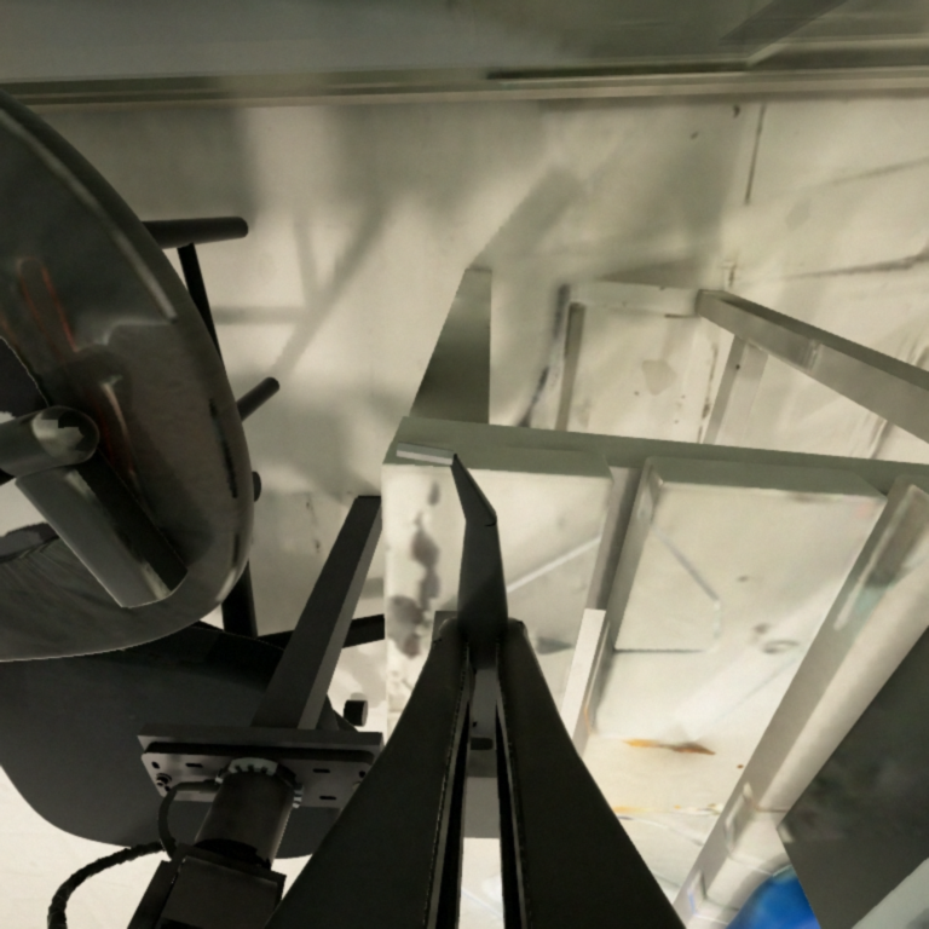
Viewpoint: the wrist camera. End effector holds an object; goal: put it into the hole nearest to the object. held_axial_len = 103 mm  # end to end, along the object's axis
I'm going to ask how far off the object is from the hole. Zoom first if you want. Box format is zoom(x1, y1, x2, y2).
zoom(380, 620, 550, 790)
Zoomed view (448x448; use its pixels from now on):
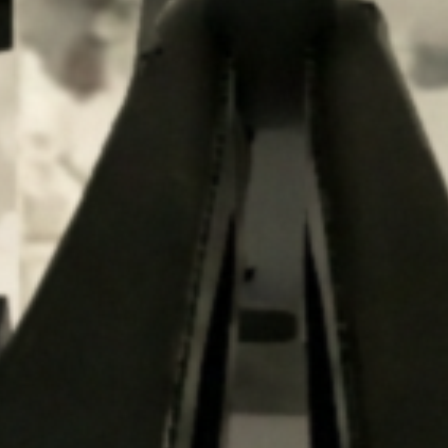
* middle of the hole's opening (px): (249, 325)
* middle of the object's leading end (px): (273, 291)
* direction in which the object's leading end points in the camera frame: [0.04, 0.71, 0.70]
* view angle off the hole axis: 33 degrees
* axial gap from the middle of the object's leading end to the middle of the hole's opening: 0.28 cm
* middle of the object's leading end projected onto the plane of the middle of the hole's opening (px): (273, 308)
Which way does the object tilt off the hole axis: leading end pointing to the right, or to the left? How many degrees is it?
right, 1 degree
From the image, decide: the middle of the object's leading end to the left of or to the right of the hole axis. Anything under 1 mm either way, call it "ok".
right
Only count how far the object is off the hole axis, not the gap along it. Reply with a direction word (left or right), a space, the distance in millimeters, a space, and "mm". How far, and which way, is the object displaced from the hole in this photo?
right 2.4 mm
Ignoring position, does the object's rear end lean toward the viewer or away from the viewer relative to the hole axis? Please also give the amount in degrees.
toward, 17 degrees
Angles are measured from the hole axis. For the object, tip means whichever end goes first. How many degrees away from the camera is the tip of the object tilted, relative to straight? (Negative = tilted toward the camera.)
17°
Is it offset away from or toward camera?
Away
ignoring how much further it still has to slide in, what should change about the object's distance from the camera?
make it closer
